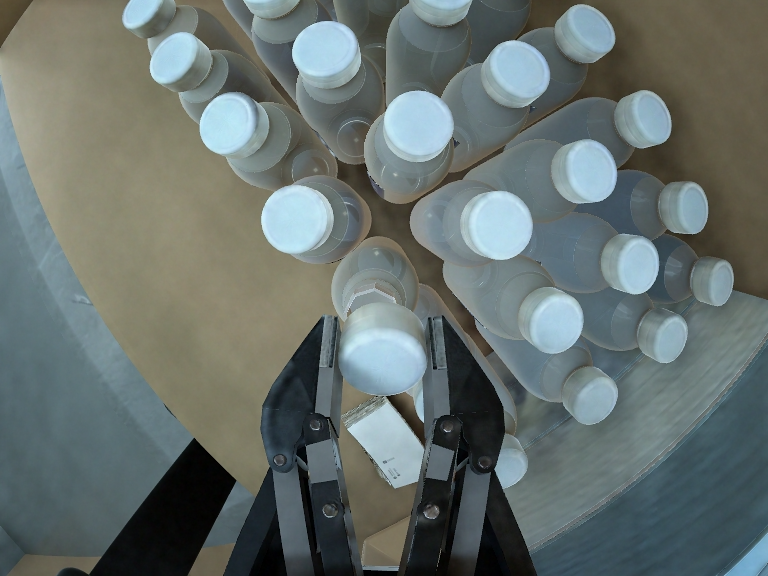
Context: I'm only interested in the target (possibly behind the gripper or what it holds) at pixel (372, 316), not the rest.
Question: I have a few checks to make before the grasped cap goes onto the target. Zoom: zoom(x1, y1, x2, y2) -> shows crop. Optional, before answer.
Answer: zoom(260, 250, 430, 420)
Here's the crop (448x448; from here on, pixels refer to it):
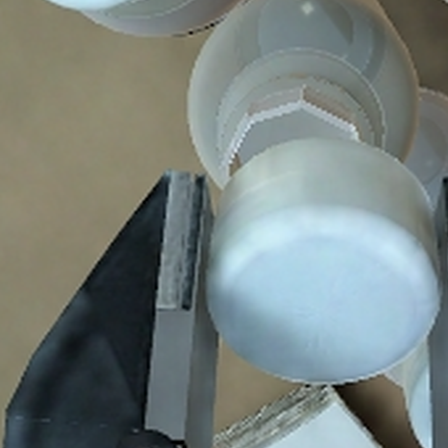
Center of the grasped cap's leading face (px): (324, 227)
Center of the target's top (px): (295, 175)
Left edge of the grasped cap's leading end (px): (214, 220)
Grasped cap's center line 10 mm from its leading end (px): (323, 271)
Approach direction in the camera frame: [0.00, -0.19, 0.98]
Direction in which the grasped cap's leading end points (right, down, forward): [0.01, -0.50, 0.87]
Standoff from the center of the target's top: 28 mm
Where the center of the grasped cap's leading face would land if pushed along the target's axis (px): (325, 176)

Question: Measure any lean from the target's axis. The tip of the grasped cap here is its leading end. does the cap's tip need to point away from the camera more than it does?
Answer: yes

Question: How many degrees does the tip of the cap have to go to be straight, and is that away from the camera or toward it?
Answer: 19.2°, away from the camera
